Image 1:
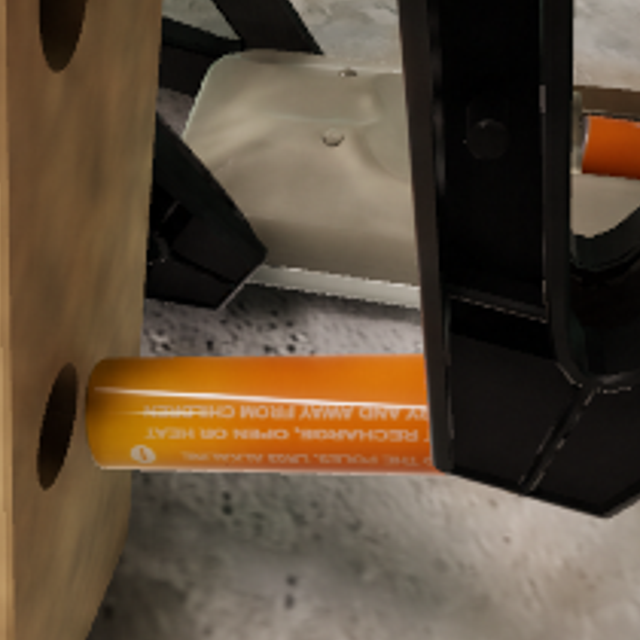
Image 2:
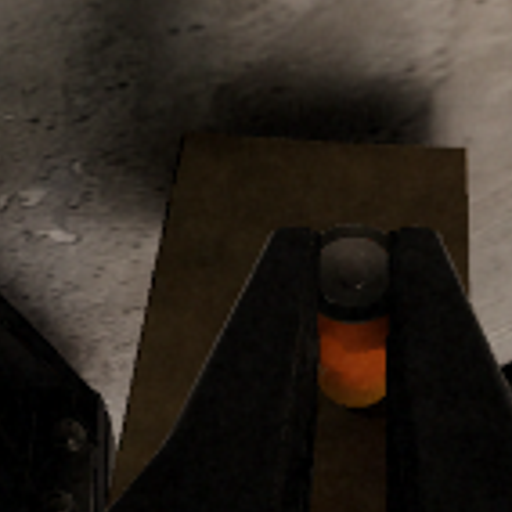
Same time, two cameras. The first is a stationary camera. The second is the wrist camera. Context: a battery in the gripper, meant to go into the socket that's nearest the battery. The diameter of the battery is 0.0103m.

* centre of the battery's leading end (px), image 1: [97, 413]
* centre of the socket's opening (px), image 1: [58, 426]
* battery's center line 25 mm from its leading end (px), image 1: [373, 414]
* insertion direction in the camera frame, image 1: [-0.96, -0.19, 0.22]
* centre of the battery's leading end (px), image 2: [355, 371]
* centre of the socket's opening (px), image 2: [376, 379]
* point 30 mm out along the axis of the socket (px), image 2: [384, 266]
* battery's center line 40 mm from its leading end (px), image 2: [353, 281]
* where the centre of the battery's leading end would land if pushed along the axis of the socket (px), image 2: [355, 380]
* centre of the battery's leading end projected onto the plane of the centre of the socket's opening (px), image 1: [67, 407]
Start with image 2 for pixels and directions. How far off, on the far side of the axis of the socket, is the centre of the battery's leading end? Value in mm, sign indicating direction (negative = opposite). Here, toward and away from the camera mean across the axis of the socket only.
-0.2
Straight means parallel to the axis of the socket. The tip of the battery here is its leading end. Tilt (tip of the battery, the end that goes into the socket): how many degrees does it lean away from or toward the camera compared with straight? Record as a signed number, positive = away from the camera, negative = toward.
13°
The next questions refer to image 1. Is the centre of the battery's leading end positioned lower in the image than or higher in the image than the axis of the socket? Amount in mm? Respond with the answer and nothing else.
higher, 1.9 mm
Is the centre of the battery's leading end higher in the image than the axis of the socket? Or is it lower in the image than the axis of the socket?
higher
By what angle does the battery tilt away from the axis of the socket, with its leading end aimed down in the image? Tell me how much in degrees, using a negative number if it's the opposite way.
10
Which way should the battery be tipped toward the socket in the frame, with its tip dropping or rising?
rising
